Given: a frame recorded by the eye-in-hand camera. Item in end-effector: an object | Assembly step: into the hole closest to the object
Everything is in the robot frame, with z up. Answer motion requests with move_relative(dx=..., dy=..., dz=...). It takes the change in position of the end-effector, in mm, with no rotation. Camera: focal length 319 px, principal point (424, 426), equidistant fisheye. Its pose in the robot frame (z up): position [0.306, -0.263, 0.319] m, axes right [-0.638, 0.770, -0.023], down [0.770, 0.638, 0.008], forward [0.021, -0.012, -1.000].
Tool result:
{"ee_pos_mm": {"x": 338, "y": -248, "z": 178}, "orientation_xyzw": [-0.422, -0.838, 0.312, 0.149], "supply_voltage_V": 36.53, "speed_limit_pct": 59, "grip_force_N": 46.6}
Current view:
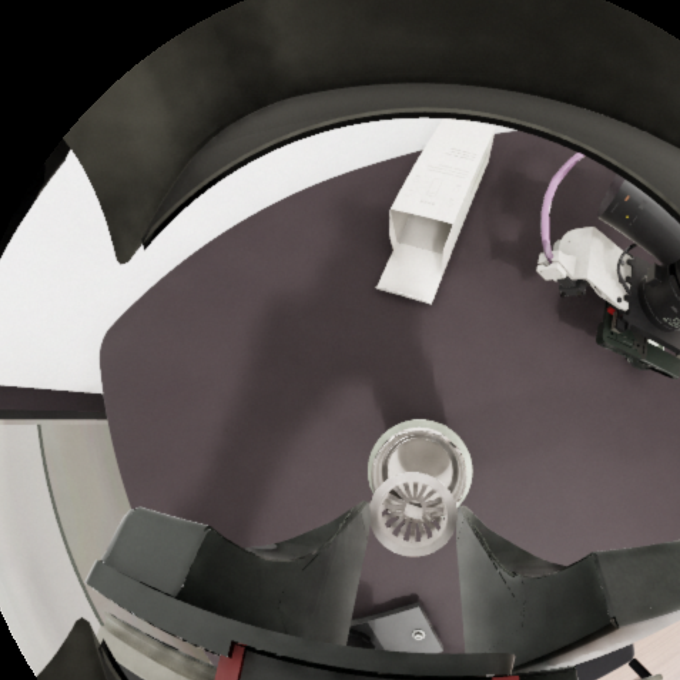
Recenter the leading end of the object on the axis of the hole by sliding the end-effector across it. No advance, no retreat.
move_relative(dx=-14, dy=-9, dz=0)
